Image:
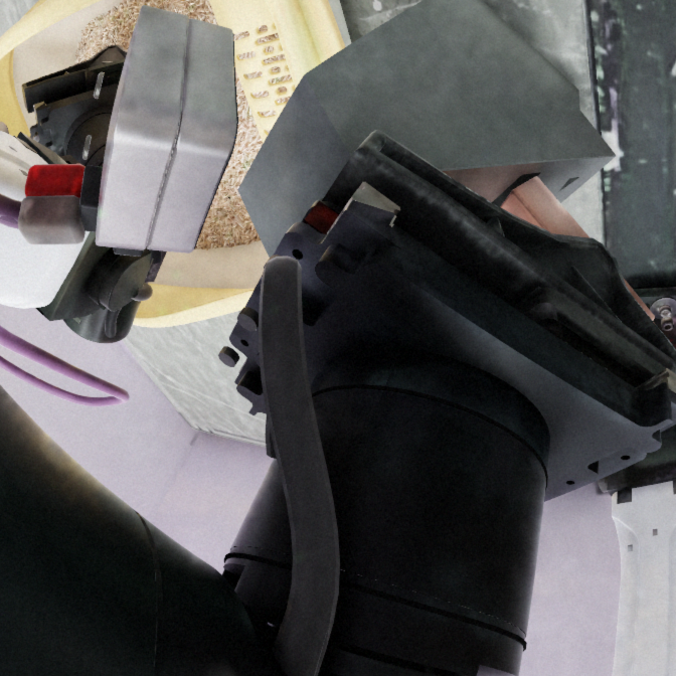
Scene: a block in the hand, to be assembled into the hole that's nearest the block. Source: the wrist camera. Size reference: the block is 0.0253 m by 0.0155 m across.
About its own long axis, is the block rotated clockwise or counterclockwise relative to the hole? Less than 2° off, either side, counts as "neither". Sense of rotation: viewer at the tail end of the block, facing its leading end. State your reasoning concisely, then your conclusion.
Across its leading end, its midline runs from (499, 205) to (524, 190)
Matched to the hole, that would run from (504, 201) to (520, 195)
So it's rolled about 25° counterclockwise
So: Counterclockwise
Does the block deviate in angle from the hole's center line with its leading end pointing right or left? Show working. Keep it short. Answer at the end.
Leading end at (512, 198)
10 mm back along its center line: (527, 216)
If it were straight, that would be at (526, 217)
The difference has a component of 1.9 px right
At about 2.41 px/mm, that's 1.9 / 2.41 = 0.8 mm
Its tail end leans asin(0.8 / 10) = 5° that way, so its leading end points left
So: Left
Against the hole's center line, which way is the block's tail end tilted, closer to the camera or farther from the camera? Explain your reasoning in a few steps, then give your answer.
If it were straight, the block would be seen about 77° from end-on
It's seen about 79° from end-on
Its tail end leans 79 - 77 = 2° farther from the camera, so its leading end points closer to the camera
So: Farther
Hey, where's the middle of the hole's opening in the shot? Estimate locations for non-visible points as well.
(509, 193)
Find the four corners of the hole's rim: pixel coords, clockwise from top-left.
(477, 216), (522, 174), (541, 172), (499, 210)
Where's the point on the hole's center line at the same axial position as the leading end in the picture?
(512, 198)
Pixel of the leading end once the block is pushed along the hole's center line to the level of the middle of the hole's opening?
(509, 194)
